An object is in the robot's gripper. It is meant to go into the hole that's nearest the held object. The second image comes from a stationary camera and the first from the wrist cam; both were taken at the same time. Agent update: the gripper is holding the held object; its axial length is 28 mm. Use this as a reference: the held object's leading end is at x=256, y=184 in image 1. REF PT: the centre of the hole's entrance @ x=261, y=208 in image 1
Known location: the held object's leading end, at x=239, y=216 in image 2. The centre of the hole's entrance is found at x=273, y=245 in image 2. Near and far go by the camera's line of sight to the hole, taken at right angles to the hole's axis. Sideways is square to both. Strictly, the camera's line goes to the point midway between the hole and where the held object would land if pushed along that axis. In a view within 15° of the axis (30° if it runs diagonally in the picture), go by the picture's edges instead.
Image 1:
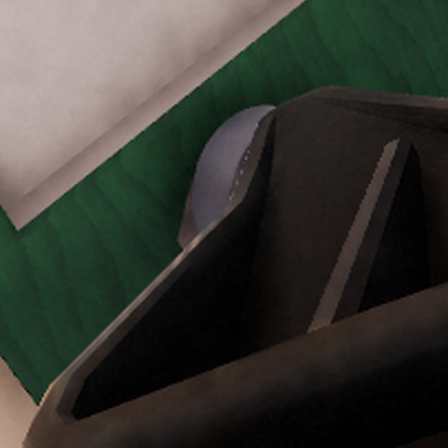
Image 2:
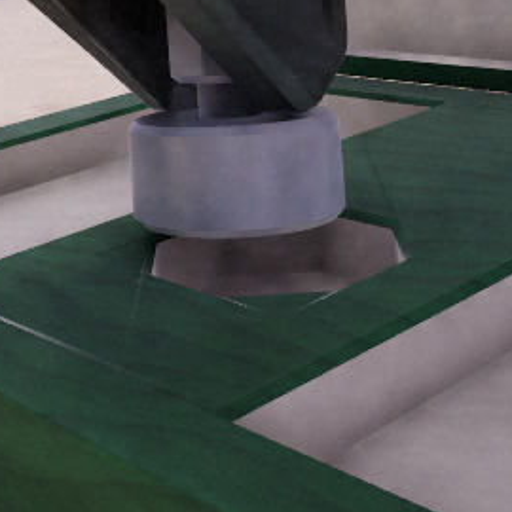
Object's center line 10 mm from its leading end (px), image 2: x=233, y=135
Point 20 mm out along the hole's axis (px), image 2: x=258, y=80
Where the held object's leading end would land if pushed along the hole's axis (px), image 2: x=240, y=234
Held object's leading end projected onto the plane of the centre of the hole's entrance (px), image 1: x=249, y=180
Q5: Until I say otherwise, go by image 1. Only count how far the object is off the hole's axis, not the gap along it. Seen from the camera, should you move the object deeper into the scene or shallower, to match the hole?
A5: Deeper
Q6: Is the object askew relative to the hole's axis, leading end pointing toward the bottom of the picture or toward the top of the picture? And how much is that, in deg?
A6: 7° down
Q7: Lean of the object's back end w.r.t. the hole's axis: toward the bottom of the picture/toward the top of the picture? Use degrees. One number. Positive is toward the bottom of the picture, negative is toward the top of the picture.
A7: -7
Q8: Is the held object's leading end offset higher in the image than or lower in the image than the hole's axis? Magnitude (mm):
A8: 3 mm higher
